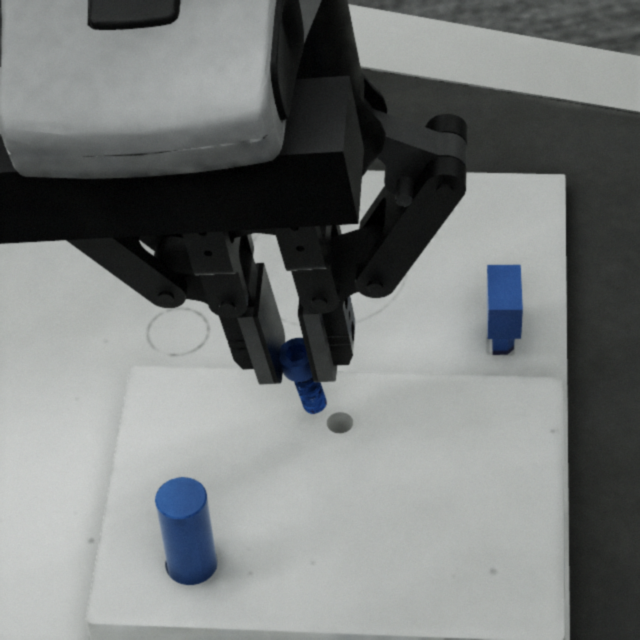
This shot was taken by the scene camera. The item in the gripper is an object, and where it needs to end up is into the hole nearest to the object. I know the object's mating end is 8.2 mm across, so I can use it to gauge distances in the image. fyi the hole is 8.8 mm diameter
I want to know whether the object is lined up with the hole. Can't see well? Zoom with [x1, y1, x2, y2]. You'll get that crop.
[250, 340, 390, 480]
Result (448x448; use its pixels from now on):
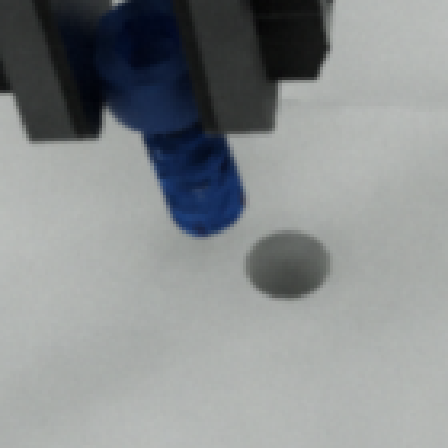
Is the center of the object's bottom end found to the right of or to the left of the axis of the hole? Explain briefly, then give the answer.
Lower end at (208, 205), hole at (287, 264)
Gap along the axis ≈ 12.9 mm
Pushed straight in, it lands at (214, 281)
Its miss has a component of 74.7 px to the left
Scale that way ≈ 9.43 px/mm
Offset = 74.7 / 9.43 = 7.9 mm
Answer: Left
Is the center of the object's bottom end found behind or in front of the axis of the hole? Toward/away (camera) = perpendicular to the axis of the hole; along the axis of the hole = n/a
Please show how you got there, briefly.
Lower end at (208, 205), hole at (287, 264)
Gap along the axis ≈ 12.9 mm
Pushed straight in, it lands at (214, 281)
Its miss has a component of 11.9 px toward the viewer
Scale that way ≈ 7.46 px/mm
Offset = 11.9 / 7.46 = 1.6 mm
Answer: In front
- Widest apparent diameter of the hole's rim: 84 px
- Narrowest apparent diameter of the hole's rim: 66 px
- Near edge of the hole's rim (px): (290, 297)
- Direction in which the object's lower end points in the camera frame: [0.21, 0.64, 0.74]
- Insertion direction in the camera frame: [0.05, 0.65, 0.76]
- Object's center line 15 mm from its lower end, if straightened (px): (201, 115)
